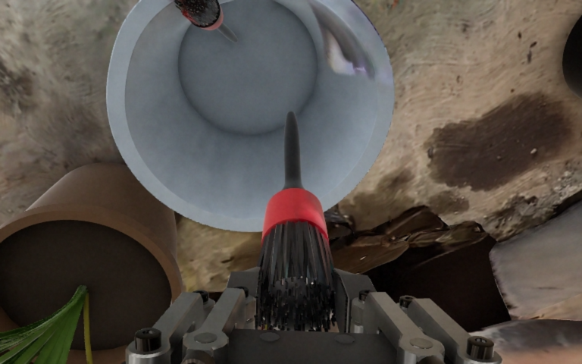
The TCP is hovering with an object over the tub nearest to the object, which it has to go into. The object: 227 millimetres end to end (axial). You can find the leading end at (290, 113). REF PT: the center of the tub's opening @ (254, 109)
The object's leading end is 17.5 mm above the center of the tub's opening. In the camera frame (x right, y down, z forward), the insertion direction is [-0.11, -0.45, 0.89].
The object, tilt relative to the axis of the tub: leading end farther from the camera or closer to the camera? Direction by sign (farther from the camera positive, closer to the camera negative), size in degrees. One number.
-1
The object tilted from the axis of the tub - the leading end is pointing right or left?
Right
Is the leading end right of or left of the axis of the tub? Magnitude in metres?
0.0272 m right
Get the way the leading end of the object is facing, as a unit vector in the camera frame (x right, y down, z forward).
[-0.01, -0.49, 0.87]
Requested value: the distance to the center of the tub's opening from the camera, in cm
41.8 cm
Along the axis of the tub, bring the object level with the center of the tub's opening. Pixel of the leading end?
(288, 106)
